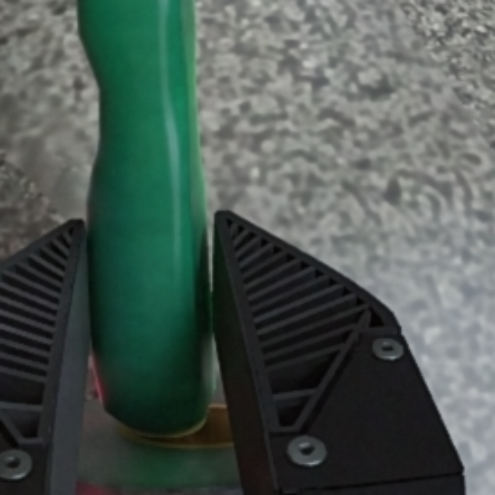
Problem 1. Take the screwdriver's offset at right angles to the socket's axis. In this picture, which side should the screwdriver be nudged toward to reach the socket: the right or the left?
It should be nudged toward the right.
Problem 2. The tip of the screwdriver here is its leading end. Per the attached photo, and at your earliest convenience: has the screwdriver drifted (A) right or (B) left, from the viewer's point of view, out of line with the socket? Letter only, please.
B
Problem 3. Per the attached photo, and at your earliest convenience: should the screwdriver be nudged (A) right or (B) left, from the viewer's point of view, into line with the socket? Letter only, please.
A
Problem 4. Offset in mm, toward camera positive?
4 mm
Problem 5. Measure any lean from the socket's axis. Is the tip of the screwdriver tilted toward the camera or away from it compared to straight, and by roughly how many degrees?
Away from the camera, 13°
